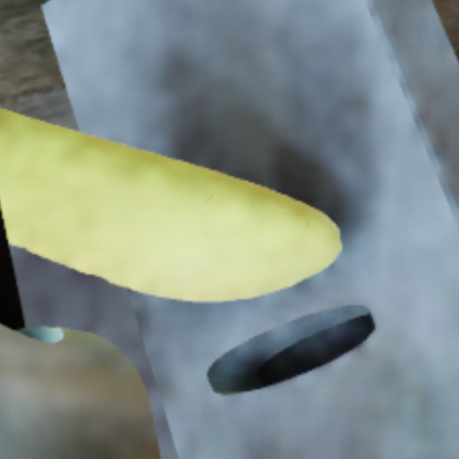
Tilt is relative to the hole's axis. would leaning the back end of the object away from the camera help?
no
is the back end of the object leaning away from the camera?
yes
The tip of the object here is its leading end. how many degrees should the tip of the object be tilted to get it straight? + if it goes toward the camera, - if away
-1.5°
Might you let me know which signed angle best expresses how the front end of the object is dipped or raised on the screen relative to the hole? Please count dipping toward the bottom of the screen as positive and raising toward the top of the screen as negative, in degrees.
+7.2°
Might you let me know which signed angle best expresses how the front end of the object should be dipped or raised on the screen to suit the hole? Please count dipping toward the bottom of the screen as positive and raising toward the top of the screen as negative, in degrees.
-7.2°
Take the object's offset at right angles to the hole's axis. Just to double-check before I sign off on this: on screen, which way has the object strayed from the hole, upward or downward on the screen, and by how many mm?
Upward, 8.9 mm
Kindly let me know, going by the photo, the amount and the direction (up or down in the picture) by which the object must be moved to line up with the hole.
Down, 8.9 mm
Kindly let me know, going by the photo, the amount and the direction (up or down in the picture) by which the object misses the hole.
Up, 8.9 mm
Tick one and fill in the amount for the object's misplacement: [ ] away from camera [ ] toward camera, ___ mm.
Toward camera, 2.5 mm
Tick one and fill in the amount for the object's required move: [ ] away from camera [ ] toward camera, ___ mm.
Away from camera, 2.5 mm
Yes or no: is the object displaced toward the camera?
Yes
